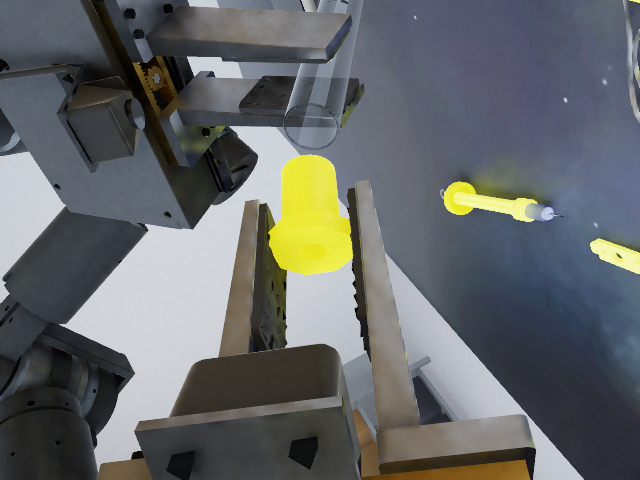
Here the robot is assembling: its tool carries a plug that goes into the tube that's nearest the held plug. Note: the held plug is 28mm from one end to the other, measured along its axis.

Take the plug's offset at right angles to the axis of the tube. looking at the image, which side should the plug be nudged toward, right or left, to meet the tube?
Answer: left
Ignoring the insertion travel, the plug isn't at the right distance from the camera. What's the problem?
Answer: It's too close to the camera.
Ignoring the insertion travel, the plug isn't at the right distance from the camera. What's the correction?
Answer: Move it farther from the camera.
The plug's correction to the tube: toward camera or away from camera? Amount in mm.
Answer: Away from camera, 3.8 mm.
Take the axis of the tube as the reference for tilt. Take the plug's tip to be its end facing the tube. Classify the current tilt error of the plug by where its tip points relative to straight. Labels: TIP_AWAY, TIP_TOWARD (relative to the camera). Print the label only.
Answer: TIP_TOWARD
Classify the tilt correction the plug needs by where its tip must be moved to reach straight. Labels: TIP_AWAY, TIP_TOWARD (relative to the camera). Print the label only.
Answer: TIP_AWAY
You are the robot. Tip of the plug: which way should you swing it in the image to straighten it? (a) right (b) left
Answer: a
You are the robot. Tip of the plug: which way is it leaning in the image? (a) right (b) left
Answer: b
